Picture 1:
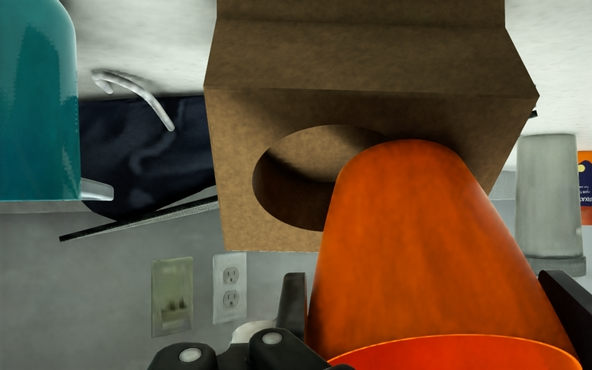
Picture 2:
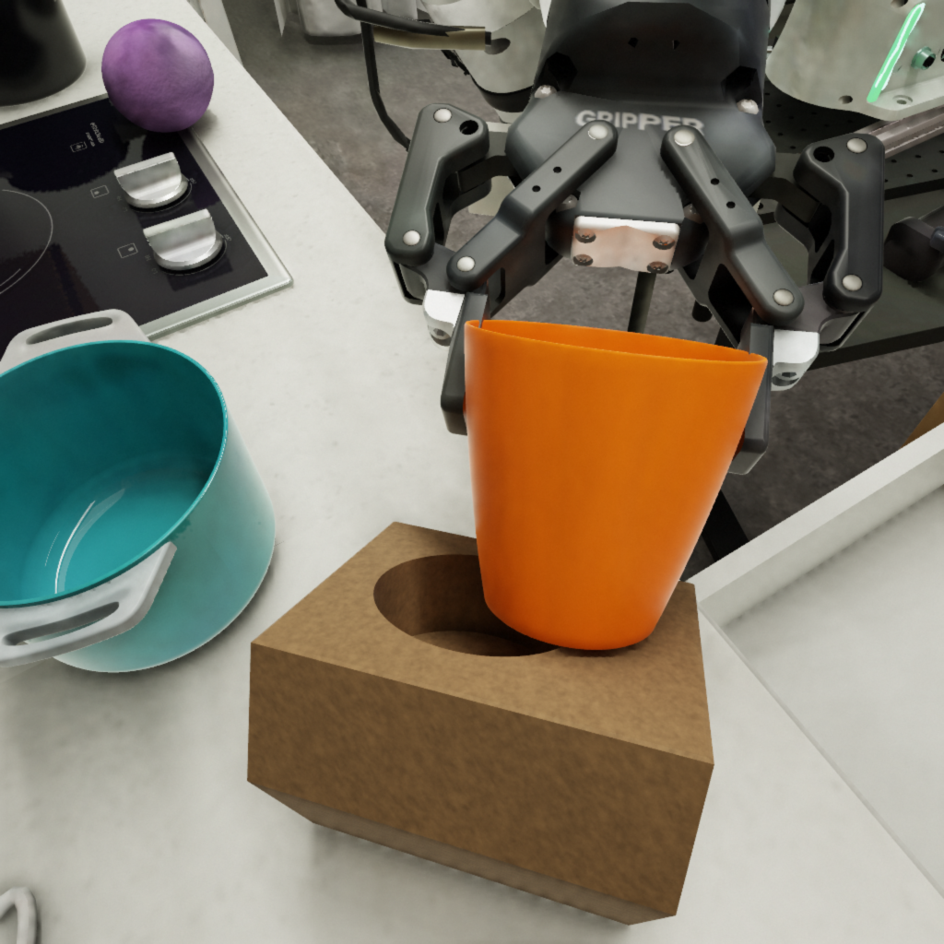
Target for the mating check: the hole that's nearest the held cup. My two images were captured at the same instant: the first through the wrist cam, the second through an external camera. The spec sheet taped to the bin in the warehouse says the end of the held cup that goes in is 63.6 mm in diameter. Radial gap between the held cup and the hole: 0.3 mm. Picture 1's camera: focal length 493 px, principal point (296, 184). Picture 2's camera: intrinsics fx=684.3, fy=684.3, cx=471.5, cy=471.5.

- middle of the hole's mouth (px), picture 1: (332, 184)
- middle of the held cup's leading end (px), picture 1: (399, 184)
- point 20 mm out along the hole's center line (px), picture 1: (335, 225)
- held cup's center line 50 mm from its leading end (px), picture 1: (419, 299)
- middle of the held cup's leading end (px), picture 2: (568, 606)
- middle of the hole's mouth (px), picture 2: (480, 598)
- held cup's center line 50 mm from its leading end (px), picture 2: (594, 443)
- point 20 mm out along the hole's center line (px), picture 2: (488, 536)
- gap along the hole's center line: 2.0 mm
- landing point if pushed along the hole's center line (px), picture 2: (567, 612)
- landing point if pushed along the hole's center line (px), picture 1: (399, 180)
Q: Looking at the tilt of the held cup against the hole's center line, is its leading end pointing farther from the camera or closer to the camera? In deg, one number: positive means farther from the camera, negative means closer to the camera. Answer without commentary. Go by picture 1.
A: 0
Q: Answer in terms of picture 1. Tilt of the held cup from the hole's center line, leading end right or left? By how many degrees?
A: right, 1°
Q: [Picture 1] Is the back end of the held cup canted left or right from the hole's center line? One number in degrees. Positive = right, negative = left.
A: -1
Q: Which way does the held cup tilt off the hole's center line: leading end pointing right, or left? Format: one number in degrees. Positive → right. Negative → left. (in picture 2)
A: 1
